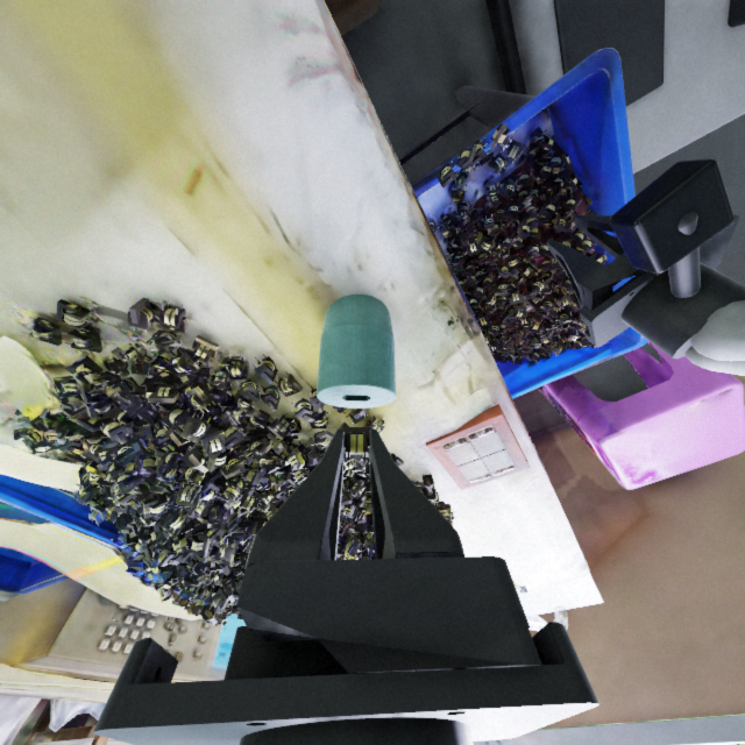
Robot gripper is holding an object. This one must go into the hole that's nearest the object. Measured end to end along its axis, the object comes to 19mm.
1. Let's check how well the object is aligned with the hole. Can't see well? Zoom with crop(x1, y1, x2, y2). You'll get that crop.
crop(290, 370, 410, 490)
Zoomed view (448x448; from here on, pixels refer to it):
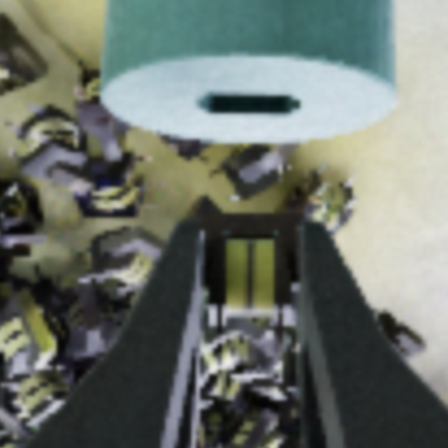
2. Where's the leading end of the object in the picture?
(251, 216)
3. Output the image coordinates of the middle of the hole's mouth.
(248, 104)
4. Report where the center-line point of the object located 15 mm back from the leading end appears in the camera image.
(249, 320)
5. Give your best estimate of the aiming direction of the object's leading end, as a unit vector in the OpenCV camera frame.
[-0.01, -0.86, 0.50]
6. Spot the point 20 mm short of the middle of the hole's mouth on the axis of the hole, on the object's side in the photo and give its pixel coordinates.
(245, 236)
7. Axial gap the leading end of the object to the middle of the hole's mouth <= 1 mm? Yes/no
no
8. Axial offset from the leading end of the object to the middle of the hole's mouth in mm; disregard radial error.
17.5 mm
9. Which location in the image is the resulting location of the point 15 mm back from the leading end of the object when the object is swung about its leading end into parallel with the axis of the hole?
(248, 323)
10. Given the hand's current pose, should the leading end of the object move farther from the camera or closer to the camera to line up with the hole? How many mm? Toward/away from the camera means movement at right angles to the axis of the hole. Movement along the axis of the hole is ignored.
Unclear from this view: probably between 6.0 mm closer and 3.0 mm farther. I'd look again from closer, or from another side.
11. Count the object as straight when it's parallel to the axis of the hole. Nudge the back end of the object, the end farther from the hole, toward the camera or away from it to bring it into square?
Away from it
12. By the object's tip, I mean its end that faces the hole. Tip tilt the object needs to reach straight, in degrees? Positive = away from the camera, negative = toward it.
-8°
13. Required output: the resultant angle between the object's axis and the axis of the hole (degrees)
8 degrees
